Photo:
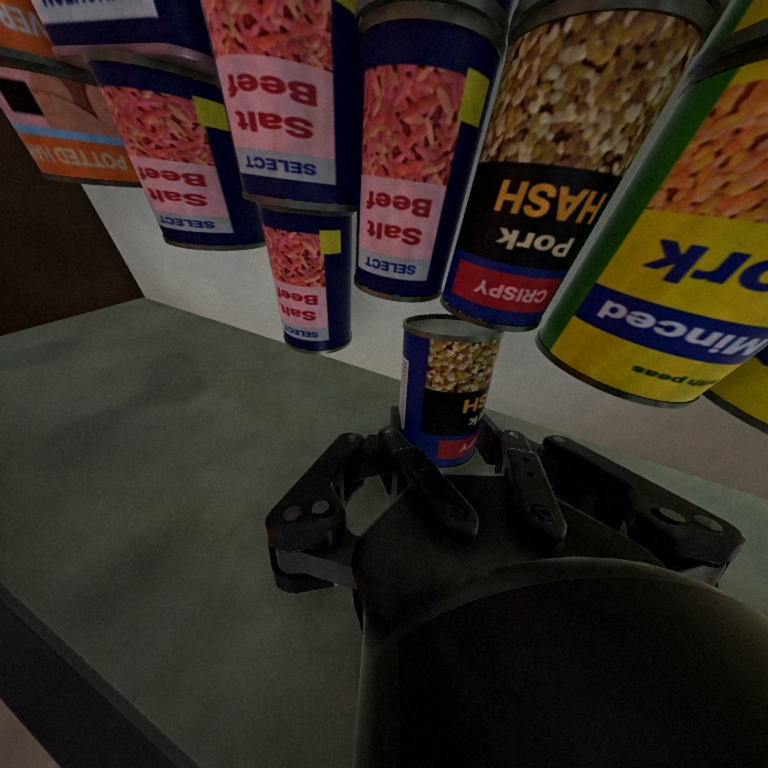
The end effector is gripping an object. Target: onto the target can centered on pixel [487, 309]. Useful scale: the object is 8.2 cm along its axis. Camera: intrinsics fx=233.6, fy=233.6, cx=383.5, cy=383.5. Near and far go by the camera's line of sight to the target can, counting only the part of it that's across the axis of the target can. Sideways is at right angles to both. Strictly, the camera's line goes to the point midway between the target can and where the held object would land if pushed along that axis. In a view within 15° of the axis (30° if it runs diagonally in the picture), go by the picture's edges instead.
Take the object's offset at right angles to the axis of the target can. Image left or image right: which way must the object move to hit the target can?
Image right

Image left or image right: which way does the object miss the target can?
Image left

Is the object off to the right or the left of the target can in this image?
The left

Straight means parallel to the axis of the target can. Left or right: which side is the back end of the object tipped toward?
Right

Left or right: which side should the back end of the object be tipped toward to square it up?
Left

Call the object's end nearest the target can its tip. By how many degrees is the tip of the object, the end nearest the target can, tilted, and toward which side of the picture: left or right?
9° to the left

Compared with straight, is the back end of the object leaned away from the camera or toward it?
Toward the camera

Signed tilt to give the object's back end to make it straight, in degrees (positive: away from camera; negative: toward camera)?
+11°

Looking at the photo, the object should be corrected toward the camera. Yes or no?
No

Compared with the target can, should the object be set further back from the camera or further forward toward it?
Further back

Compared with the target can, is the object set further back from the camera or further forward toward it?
Further forward
